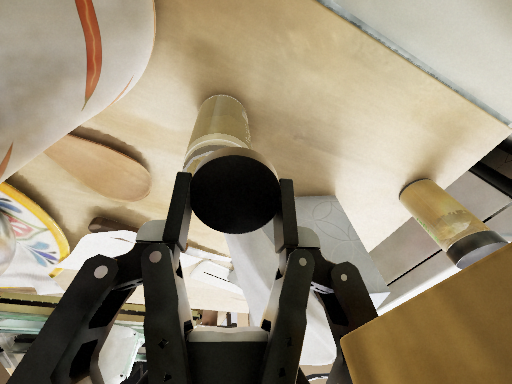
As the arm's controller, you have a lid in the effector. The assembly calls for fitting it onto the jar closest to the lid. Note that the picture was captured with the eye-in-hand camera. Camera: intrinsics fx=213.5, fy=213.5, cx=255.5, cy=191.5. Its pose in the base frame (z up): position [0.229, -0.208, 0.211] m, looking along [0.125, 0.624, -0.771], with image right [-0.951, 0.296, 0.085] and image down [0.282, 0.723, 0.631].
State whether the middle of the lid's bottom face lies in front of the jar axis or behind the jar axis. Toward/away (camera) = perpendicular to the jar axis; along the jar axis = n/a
in front

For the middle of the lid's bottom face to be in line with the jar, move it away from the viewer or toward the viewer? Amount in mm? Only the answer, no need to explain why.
away, 2 mm

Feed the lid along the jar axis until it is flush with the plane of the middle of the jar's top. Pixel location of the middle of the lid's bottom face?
(236,181)

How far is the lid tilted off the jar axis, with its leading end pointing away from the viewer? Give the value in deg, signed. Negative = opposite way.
+9.7

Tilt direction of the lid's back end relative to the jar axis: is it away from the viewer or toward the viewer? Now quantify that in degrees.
toward, 9.7 degrees

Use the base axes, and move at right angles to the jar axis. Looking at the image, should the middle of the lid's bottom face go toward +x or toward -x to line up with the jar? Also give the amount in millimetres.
+x, 10 mm

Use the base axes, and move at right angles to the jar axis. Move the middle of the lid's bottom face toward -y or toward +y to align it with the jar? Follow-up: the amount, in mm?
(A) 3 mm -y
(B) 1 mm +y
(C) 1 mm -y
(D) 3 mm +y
A

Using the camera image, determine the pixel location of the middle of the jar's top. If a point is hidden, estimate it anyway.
(218,183)

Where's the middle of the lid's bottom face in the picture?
(236,187)

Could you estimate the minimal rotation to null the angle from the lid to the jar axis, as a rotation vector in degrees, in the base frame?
[-10, 1, 0]

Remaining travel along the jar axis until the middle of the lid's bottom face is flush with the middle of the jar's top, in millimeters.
6 mm

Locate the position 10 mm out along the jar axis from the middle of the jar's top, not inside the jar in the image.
(217,193)

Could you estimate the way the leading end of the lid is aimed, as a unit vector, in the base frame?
[0.01, 0.18, -0.98]
